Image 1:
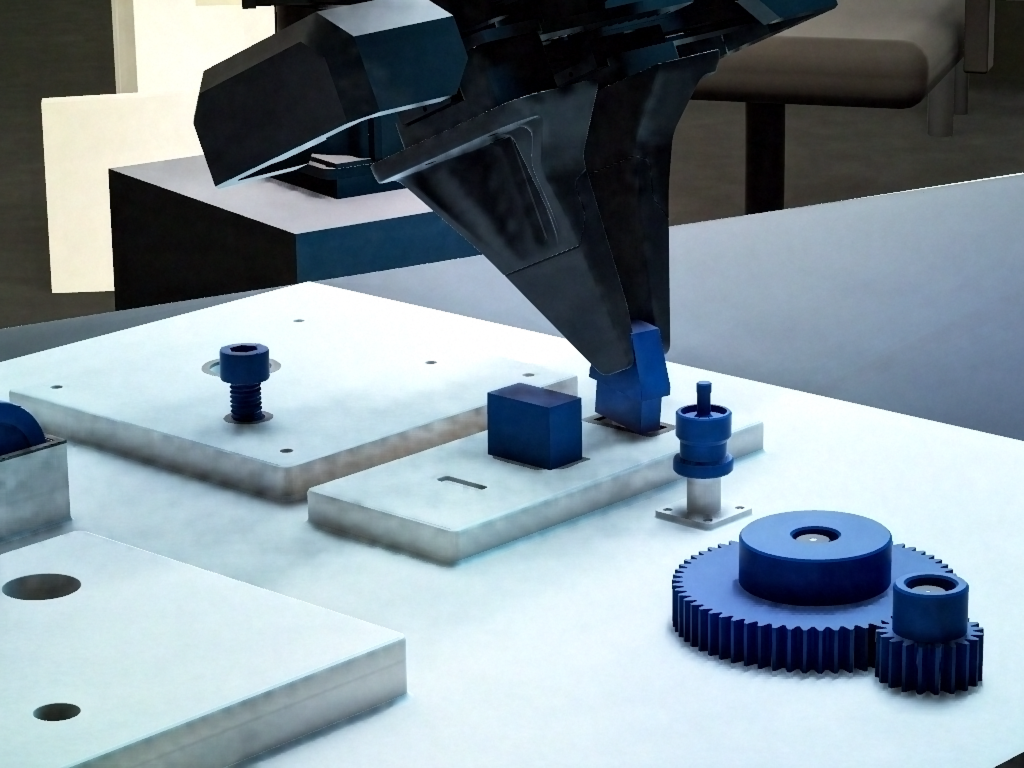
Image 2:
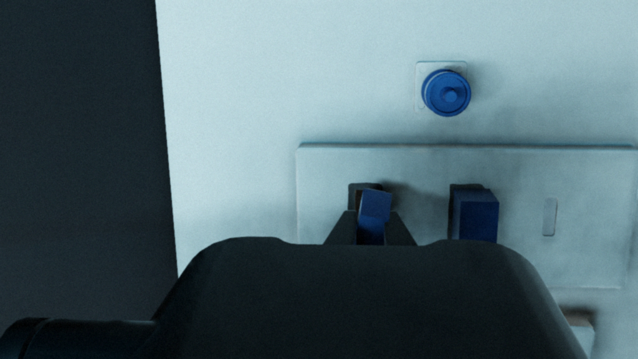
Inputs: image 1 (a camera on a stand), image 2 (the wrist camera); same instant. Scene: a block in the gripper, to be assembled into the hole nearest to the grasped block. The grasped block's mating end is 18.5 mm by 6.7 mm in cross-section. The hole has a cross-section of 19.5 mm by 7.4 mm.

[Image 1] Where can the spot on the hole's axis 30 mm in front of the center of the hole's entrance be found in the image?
(630, 310)
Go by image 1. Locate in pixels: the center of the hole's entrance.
(630, 423)
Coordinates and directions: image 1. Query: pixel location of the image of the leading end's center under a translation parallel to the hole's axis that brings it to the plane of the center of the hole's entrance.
(627, 426)
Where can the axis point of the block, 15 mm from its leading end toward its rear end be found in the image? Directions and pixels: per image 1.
(630, 365)
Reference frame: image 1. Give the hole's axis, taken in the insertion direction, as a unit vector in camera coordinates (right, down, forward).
[0.01, 0.96, 0.28]
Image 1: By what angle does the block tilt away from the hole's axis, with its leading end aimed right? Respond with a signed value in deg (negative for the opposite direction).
-3
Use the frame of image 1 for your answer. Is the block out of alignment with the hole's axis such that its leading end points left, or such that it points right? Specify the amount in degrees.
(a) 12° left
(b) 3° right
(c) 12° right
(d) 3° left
d
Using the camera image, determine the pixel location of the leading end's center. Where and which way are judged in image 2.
(371, 214)
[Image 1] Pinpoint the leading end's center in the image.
(627, 420)
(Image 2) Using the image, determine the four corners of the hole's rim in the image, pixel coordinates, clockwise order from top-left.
(354, 189), (375, 189), (374, 241), (354, 240)
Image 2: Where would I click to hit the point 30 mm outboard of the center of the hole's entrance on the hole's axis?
(362, 246)
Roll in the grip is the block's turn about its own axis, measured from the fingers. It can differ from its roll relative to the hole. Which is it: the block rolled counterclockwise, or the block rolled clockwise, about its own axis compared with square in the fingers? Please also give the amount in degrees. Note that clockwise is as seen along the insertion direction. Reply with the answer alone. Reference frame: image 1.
Clockwise, 11°
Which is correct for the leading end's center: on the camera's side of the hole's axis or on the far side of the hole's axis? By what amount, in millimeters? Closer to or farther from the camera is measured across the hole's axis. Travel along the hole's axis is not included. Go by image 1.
Camera's side, 2.4 mm
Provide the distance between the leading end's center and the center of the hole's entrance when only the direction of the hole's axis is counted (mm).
1.4 mm
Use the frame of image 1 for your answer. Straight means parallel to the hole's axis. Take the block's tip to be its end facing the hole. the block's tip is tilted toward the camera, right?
no
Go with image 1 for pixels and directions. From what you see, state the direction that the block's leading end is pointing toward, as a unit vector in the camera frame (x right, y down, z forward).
[-0.04, 0.94, 0.35]
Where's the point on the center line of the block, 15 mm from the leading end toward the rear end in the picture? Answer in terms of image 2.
(371, 224)
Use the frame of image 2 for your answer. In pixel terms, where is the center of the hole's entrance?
(364, 215)
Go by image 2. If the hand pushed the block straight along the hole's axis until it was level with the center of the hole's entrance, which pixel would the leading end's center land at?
(371, 213)
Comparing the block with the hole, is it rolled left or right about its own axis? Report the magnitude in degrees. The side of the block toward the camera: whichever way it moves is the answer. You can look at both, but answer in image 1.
Left, 11°
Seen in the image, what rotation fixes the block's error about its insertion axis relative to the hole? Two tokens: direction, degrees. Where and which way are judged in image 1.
anticlockwise 11
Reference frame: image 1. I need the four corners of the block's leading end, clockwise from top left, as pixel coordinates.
(594, 412), (614, 407), (660, 429), (639, 434)
